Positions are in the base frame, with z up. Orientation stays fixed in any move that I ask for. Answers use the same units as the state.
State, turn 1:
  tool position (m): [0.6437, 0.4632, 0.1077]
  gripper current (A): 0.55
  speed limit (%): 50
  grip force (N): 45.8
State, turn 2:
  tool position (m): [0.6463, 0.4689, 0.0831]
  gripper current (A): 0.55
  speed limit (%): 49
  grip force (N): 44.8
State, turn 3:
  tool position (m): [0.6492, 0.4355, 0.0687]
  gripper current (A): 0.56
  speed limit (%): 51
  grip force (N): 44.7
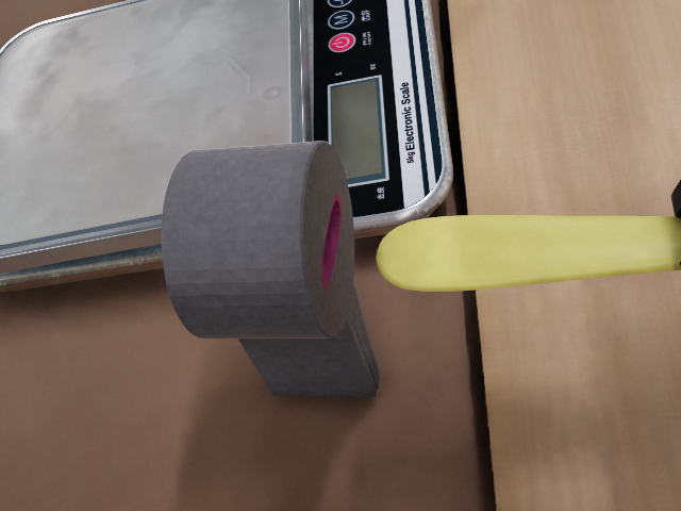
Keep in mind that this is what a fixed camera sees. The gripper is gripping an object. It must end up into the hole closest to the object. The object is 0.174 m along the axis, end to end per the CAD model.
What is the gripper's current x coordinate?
0.6492
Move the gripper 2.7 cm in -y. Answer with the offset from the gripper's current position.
[0.0000, -0.0270, 0.0000]
